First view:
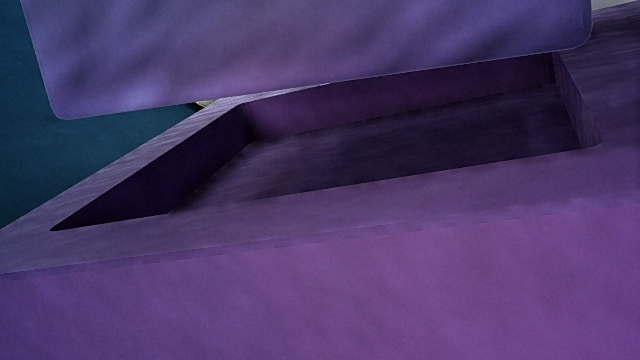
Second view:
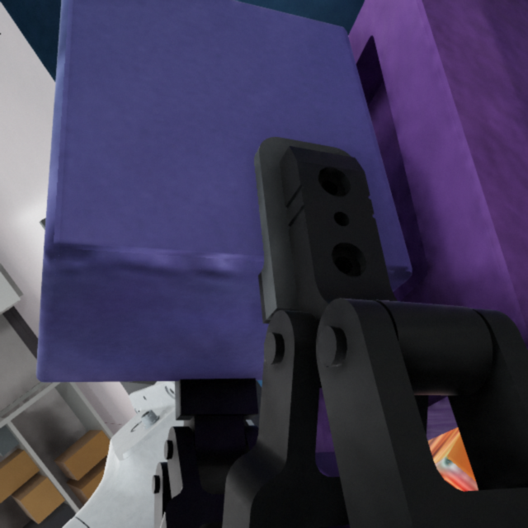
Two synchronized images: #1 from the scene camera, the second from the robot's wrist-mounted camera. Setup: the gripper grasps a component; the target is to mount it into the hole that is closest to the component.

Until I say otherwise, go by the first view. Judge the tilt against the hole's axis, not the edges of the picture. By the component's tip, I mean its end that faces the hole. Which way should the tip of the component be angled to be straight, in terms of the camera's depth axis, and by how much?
Away from the camera, 3°
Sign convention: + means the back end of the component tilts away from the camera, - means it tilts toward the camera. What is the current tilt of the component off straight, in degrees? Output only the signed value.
+3
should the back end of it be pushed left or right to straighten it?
left
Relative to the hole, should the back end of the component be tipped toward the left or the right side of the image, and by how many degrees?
Toward the left side, 5 degrees
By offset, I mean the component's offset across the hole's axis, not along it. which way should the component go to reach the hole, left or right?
left
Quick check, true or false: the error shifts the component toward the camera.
False
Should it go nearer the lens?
Yes
